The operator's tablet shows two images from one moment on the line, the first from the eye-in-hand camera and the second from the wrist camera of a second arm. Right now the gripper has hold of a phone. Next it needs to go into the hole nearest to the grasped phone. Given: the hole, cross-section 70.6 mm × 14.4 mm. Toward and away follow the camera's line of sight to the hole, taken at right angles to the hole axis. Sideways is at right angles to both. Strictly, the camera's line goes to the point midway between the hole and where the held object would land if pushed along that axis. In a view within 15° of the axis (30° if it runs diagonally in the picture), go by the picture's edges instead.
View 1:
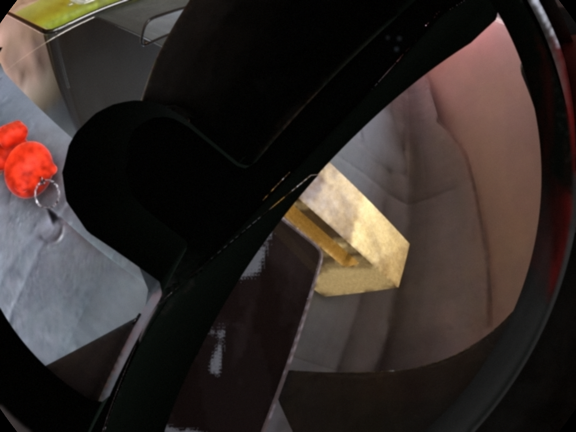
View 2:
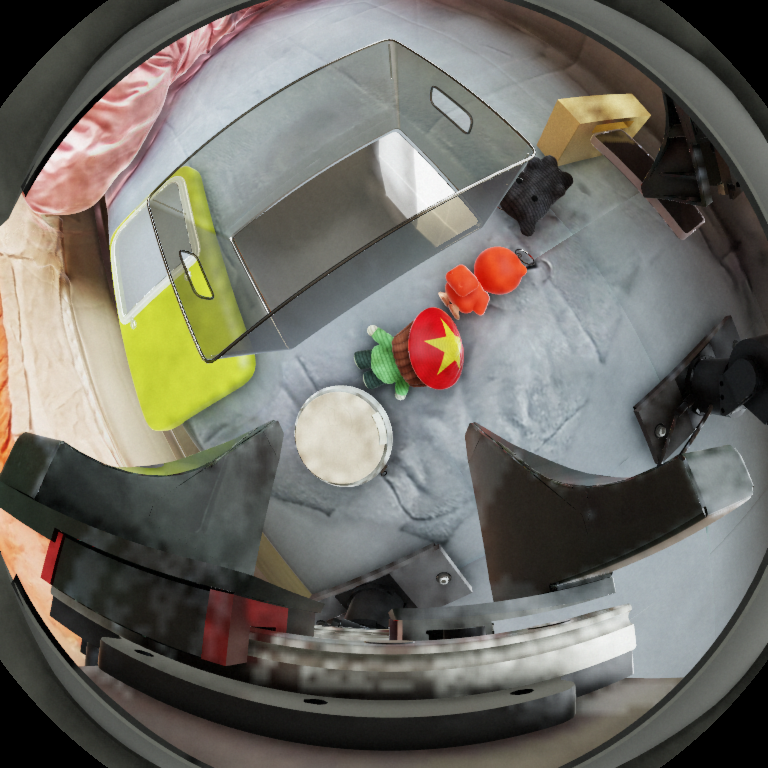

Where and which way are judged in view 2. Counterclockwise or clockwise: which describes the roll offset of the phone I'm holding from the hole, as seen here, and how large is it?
Clockwise, 6°.
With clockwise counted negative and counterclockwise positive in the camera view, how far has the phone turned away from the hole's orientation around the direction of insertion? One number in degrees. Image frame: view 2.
-6°
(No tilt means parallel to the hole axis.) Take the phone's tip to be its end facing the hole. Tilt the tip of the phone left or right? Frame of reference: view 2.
Right
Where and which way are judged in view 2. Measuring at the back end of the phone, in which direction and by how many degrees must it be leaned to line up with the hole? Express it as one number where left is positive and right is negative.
+11°
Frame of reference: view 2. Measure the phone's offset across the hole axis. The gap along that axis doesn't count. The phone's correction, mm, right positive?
15.2 mm
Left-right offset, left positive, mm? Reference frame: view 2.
15.2 mm
